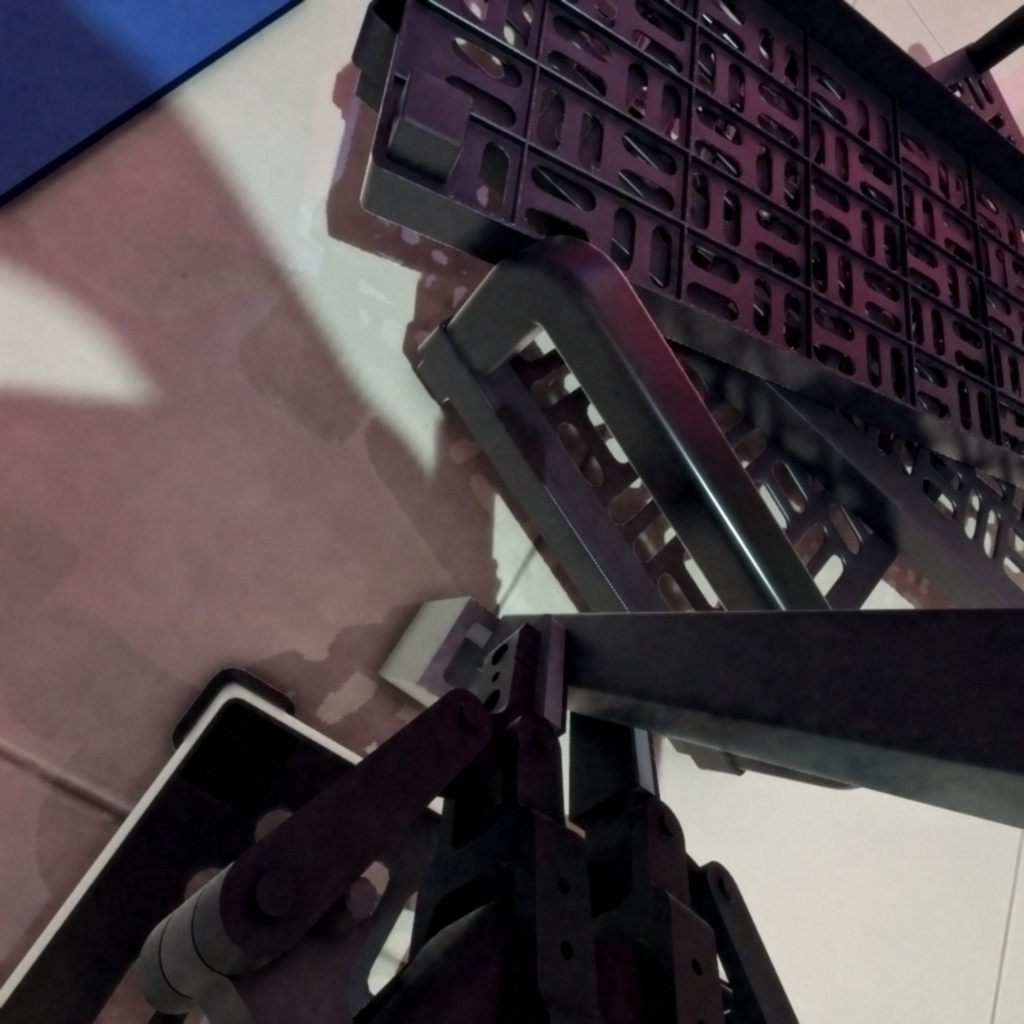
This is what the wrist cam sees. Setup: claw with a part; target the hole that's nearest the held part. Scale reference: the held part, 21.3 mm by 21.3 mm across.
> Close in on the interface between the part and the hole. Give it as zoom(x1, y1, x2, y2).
zoom(400, 460, 710, 770)
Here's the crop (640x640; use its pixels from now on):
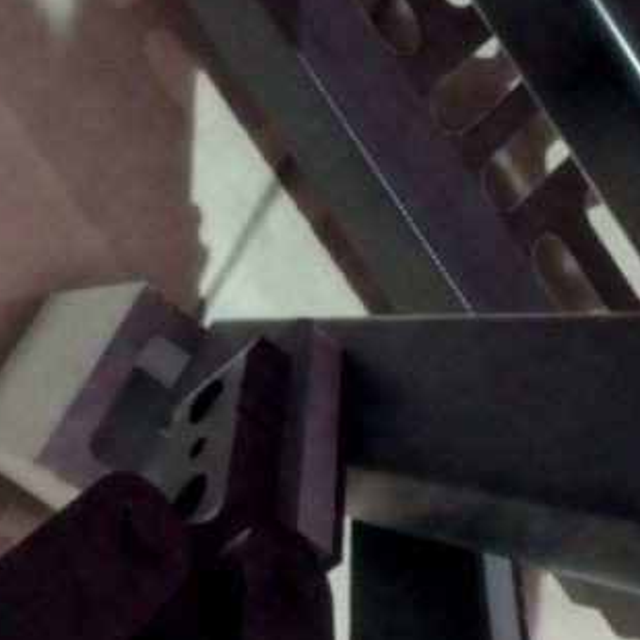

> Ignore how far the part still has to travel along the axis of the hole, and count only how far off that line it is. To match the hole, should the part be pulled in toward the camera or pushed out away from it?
Pulled in

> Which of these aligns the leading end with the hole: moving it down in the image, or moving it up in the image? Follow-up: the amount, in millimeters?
down, 5 mm

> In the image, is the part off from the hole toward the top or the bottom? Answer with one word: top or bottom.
top

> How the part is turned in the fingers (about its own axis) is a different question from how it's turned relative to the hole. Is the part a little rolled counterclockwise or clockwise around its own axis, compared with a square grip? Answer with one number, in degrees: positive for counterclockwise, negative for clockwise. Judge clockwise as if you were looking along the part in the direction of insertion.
0

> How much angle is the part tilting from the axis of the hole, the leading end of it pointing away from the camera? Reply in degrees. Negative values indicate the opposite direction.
0

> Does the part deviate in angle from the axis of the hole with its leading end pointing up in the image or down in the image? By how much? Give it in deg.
up, 1°
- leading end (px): [231, 403]
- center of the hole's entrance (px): [172, 426]
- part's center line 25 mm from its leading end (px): [304, 412]
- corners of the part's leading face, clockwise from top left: [215, 312], [309, 383], [248, 495], [148, 425]
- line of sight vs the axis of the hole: 24°
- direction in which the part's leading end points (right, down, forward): [-0.43, 0.15, 0.89]
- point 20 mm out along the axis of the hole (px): [226, 433]
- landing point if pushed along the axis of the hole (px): [225, 402]
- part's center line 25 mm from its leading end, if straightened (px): [306, 409]
